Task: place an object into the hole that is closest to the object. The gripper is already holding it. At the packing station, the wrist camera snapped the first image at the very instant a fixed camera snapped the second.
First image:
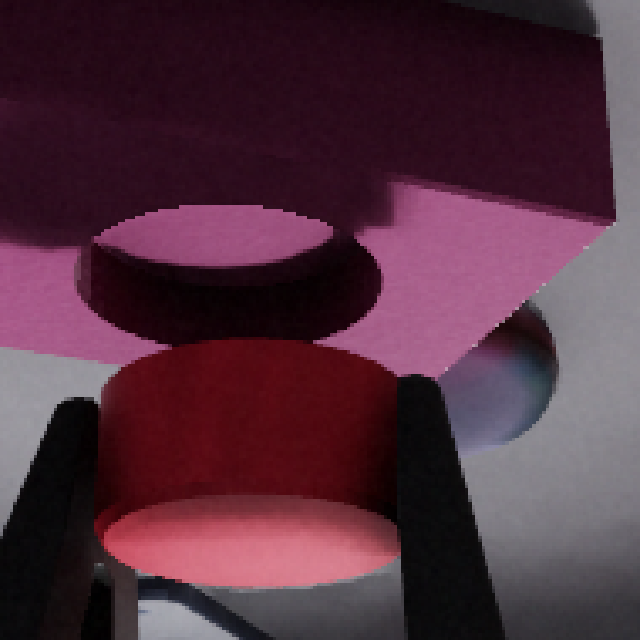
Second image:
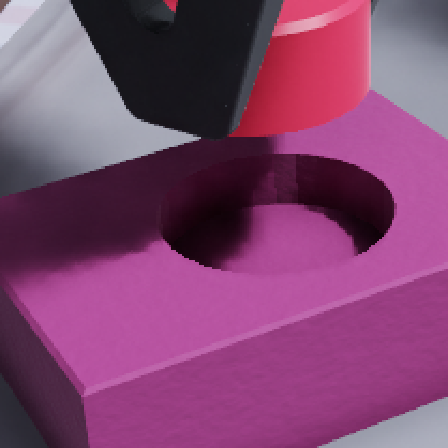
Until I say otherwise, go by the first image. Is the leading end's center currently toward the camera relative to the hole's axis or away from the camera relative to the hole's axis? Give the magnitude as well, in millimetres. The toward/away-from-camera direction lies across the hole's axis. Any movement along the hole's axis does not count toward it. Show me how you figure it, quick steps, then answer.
The first image: leading end at (255, 406), hole at (228, 285)
The second image: leading end at (255, 84), hole at (275, 209)
Let g be the gap along the axis, d the offset away from the first image's camera, and s the offset to the right in the first image
s ≈ 3.0 mm
In the first image it looks 11.5 mm out along the axis: 0.88 g + 0.47 d - 0.01 s = 11.5
In the second image it looks 16.7 mm out along the axis: 0.86 g - 0.35 d + 0.36 s = 16.7
Solving: g = 16.0 mm, d = -5.4 mm
So: Toward, 5.4 mm

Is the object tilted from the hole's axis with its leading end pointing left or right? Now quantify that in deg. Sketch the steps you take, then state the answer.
Leading end at (255, 406)
10 mm back along its center line: (255, 504)
If it were straight, that would be at (254, 504)
The difference has a component of 1.0 px right
At about 10.64 px/mm, that's 1.0 / 10.64 = 0.1 mm
Its back end leans asin(0.1 / 10) = 1° that way, so its leading end points left
So: Left, 1°

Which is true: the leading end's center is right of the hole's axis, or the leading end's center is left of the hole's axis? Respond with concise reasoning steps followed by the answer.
Leading end at (255, 406), hole at (228, 285)
Gap along the axis ≈ 15.9 mm
Pushed straight in, it lands at (258, 261)
Its miss has a component of 29.4 px right
Scale that way ≈ 9.8 px/mm
Offset = 29.4 / 9.8 = 3.0 mm
So: Right
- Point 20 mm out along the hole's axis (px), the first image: (223, 465)
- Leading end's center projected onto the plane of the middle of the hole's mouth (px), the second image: (261, 189)
